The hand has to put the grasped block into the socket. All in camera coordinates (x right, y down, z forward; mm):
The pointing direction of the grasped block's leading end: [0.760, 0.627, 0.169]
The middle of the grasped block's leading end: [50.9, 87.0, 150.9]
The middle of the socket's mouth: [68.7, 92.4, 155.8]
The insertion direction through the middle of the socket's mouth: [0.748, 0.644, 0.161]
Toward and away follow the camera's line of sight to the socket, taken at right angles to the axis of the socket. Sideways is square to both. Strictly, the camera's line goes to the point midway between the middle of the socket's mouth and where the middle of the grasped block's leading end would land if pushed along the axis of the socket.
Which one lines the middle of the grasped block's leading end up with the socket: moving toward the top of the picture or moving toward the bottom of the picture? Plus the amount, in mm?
7.9 mm up
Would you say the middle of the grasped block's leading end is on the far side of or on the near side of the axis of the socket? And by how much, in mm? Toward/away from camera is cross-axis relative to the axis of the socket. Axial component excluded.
0.5 mm to the near side
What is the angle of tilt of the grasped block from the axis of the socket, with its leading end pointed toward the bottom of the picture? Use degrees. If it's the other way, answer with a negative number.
-1.2
